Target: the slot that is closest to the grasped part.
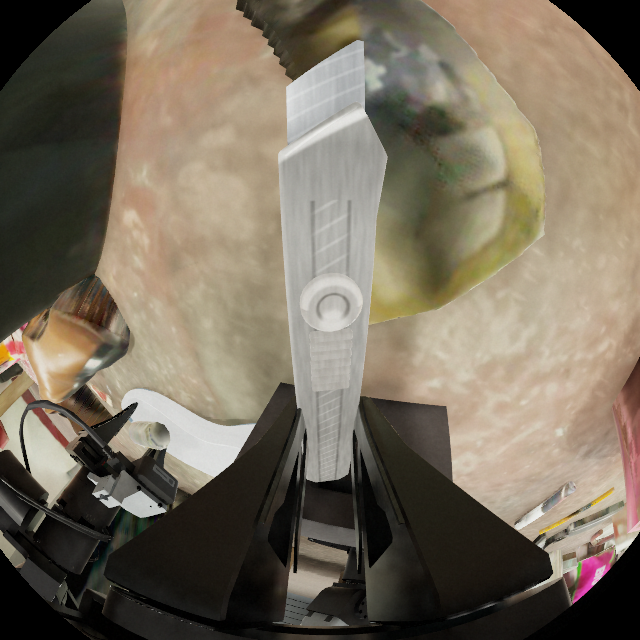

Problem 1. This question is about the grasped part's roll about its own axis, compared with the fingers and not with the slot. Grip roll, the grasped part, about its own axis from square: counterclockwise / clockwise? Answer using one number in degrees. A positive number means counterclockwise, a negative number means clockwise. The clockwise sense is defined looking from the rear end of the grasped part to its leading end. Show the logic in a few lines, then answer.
Across its leading end, its midline runs from (312,478) to (340,474)
Square in the fingers, that would run from (312,476) to (341,476)
So it's rolled about 9° counterclockwise
Final answer: 9
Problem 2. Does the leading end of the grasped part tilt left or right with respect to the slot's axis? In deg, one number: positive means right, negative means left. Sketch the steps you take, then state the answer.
Leading end at (326,476)
50 mm back along its center line: (328,419)
If it were straight, that would be at (326,412)
The difference has a component of 1.7 px right
At about 2.71 px/mm, that's 1.7 / 2.71 = 0.6 mm
Its rear end leans asin(0.6 / 50) = 1° that way, so its leading end points left
Final answer: -1
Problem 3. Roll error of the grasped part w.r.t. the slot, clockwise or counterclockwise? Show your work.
Across its leading end, its midline runs from (312,478) to (340,474)
Matched to the slot, that would run from (312,473) to (340,479)
So it's rolled about 23° counterclockwise
Final answer: counterclockwise
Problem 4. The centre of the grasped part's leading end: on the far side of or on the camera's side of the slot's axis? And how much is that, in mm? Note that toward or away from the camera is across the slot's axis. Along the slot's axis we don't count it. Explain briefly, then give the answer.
Leading end at (326,476), slot at (337,485)
Gap along the axis ≈ 2.5 mm
Pushed straight in, it lands at (326,478)
Its miss has a component of 6.3 px away from the camera
Scale that way ≈ 1.65 px/mm
Offset = 6.3 / 1.65 = 3.8 mm
Final answer: 3.8 mm to the far side
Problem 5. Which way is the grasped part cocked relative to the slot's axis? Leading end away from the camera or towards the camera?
away
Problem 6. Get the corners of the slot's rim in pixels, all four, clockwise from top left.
(318,475), (360,483), (357,495), (314,486)
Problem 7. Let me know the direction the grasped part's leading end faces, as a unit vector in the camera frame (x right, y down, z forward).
[0.01, 0.85, 0.53]
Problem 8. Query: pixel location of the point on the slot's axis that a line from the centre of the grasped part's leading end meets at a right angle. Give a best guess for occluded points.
(337,483)
